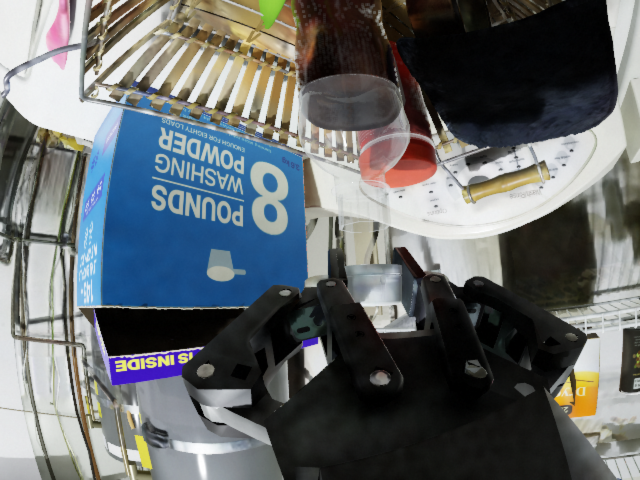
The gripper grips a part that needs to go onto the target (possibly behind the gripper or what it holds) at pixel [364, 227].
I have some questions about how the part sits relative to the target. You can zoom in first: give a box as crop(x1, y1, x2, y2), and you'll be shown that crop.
crop(320, 190, 460, 330)
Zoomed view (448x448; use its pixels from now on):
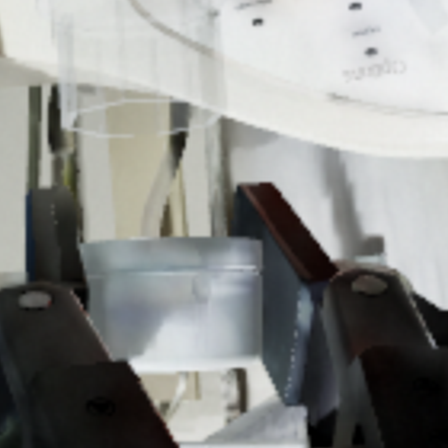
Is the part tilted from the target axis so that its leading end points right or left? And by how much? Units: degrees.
2° right
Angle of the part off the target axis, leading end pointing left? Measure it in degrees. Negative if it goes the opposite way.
-2
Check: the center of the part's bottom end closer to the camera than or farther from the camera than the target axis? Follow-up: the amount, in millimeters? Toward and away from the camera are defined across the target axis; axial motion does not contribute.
Unclear from this view: probably between 1.0 mm closer and 9.0 mm farther. I'd look again from closer, or from another side.
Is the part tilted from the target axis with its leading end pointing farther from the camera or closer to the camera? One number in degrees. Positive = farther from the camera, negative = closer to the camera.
-1
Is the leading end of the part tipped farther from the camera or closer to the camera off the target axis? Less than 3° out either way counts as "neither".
neither
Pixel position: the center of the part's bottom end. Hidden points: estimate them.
(164, 244)
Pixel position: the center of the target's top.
(142, 119)
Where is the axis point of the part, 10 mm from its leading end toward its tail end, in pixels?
(166, 307)
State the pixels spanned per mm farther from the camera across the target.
1.4
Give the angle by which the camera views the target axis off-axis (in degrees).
77
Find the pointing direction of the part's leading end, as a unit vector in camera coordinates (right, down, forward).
[-0.01, -0.99, 0.17]
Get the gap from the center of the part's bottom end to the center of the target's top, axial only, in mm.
19.1
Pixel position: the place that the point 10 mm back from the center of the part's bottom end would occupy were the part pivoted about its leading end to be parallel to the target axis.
(168, 307)
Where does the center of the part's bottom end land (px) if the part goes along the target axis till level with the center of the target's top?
(157, 127)
